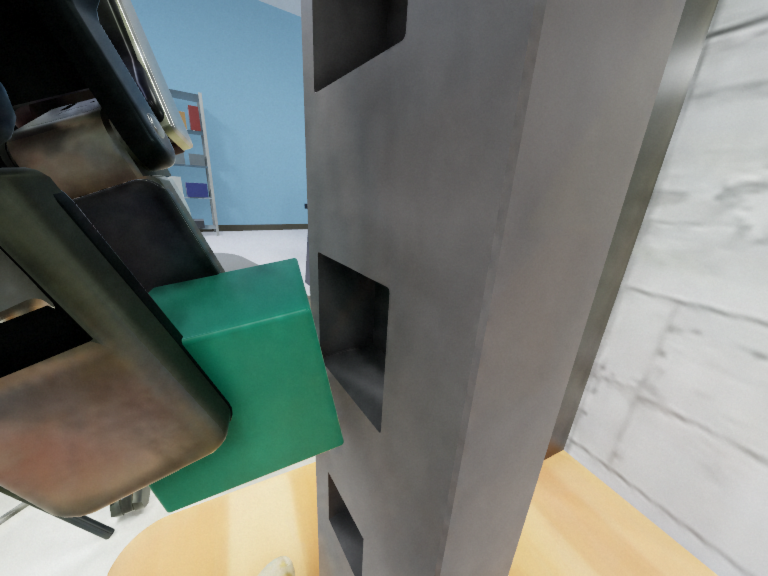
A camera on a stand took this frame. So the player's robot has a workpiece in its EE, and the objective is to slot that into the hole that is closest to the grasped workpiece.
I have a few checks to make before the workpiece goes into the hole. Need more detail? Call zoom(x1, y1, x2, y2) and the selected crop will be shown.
zoom(100, 160, 450, 510)
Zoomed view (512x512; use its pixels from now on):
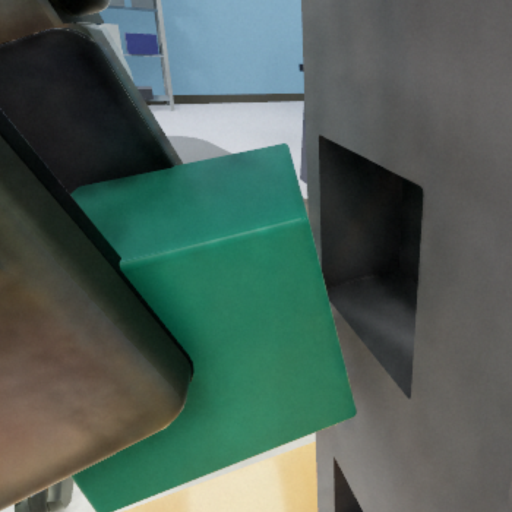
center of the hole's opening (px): [359, 253]
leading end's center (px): [319, 264]
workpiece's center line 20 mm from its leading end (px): [167, 307]
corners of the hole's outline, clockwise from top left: [318, 134], [423, 188], [410, 401], [322, 291]
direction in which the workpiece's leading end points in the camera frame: [0.93, -0.24, 0.26]
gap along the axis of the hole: 6.6 mm
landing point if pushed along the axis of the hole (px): [360, 253]
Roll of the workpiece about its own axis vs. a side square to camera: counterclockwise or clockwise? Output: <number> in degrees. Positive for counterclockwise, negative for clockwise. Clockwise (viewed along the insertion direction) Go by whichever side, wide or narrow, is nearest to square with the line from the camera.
-32
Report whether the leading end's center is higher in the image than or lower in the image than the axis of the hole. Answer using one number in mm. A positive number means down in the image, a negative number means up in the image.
+0.1
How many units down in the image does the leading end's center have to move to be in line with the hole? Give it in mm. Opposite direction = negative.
-0.1
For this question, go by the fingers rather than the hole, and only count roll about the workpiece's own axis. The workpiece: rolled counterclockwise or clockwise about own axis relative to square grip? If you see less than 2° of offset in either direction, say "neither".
neither
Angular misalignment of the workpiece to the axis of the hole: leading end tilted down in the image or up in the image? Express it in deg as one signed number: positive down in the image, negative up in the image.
-2
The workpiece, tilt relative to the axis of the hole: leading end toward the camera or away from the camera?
toward
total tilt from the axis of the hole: 18°
